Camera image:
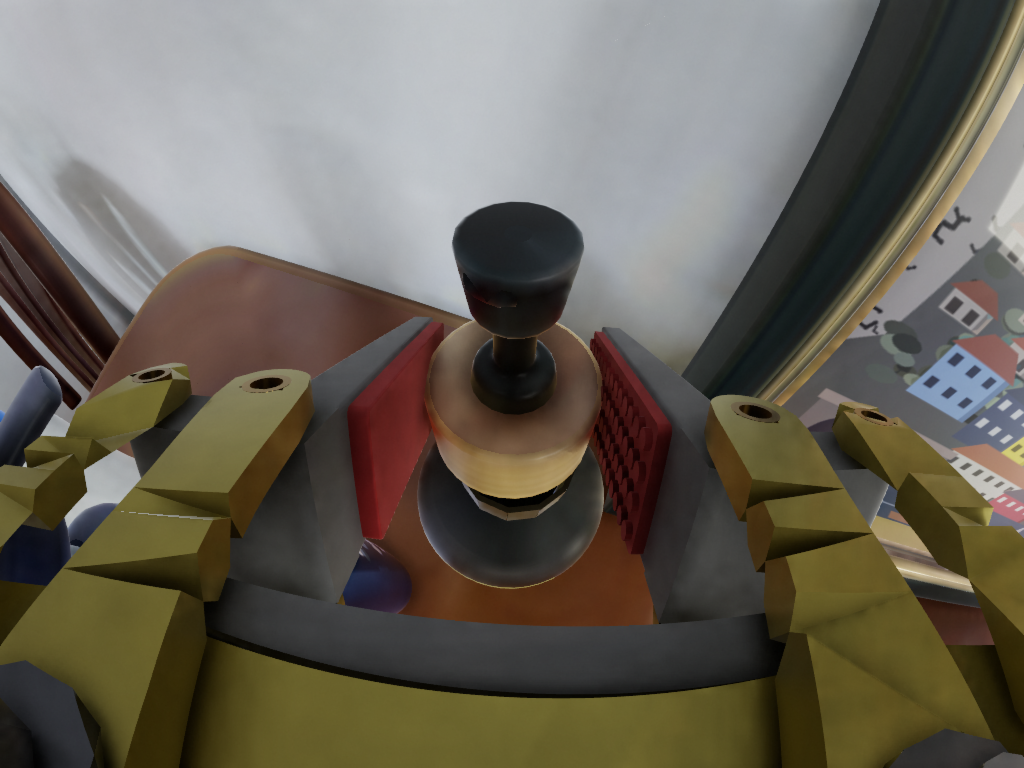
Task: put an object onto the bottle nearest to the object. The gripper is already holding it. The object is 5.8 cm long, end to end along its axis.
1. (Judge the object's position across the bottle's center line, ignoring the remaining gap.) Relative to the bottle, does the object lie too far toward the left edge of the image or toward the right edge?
It lies too far toward the left edge.
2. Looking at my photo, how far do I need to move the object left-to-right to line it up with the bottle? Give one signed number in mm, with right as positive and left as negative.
+2.0 mm
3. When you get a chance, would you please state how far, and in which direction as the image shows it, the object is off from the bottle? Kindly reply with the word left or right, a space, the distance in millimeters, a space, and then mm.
left 2.0 mm
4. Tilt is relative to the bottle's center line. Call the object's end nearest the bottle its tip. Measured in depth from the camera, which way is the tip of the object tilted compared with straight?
Toward the camera
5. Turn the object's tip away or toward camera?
away
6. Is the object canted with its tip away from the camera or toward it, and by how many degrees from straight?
Tip toward the camera, 10°
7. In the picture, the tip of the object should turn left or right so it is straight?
left
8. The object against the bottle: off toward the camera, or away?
away
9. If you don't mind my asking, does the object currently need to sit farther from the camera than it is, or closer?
closer
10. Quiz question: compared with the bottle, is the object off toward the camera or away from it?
Away from it
